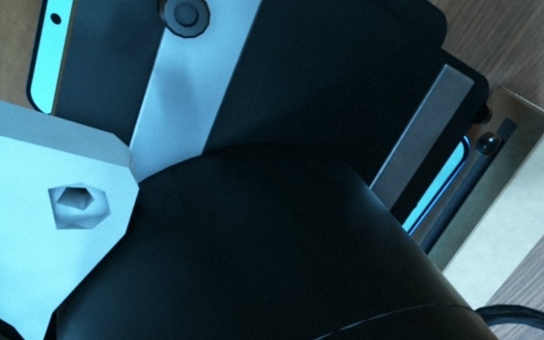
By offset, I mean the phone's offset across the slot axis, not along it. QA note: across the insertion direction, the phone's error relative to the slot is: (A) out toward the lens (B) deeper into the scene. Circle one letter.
B
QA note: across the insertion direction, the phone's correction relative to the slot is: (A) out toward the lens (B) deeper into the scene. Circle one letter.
A
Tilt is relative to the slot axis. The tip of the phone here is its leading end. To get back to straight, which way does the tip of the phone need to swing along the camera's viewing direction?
Toward the camera
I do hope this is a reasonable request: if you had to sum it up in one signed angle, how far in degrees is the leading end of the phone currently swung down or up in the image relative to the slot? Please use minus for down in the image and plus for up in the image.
-3°
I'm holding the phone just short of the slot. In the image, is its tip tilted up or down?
Down
